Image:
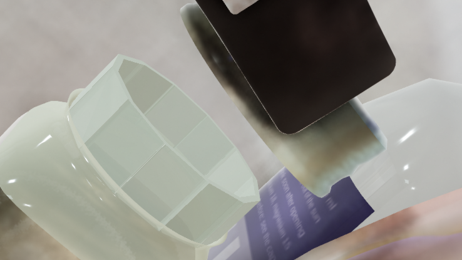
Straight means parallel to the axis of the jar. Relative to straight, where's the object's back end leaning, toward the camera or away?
It's leaning away from the camera.
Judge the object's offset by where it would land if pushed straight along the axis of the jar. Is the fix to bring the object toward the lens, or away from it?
Toward the lens, 2 mm.
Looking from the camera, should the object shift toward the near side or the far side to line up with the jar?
Near side
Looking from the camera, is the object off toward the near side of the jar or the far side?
Far side
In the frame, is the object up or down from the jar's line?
It's down from the line in the frame.
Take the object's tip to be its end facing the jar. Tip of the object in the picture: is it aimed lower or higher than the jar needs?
higher
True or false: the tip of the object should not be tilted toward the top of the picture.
True
